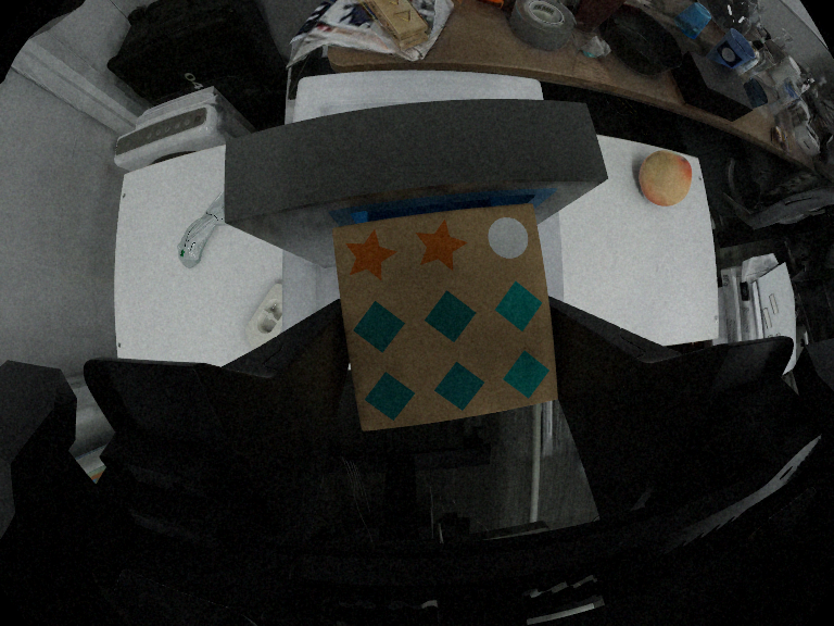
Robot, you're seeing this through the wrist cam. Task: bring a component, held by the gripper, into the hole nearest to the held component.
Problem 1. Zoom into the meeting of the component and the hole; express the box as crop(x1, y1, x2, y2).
crop(210, 50, 680, 520)
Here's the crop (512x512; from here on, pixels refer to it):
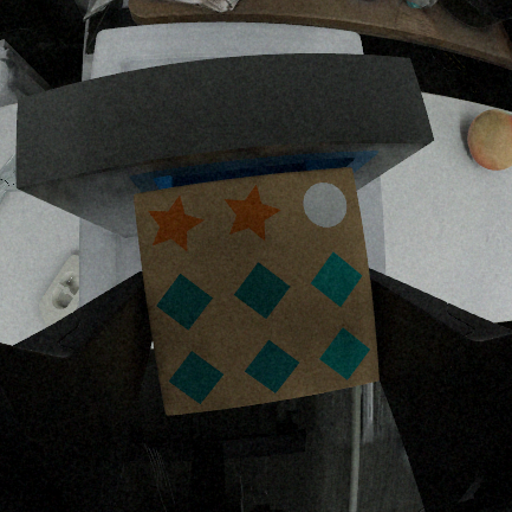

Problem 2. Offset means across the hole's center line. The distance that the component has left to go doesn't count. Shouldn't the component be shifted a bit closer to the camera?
No

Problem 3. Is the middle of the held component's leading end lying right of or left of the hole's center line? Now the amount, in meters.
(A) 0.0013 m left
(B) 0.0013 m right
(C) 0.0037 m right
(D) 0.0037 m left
D

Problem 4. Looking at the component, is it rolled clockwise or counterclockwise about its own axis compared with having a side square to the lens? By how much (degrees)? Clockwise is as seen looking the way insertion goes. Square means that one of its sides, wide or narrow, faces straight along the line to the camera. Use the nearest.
5° clockwise

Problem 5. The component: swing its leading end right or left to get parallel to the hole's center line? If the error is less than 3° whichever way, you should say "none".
none
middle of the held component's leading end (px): (239, 198)
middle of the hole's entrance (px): (249, 190)
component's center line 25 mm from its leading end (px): (250, 275)
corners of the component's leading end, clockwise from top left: (131, 190), (354, 164), (305, 206), (164, 224)
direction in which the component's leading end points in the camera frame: [-0.13, -0.99, -0.02]
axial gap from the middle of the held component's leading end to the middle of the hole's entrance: 0.0052 m
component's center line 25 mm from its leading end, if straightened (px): (250, 275)
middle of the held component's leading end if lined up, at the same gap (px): (251, 204)
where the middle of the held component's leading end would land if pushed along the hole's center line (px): (237, 183)
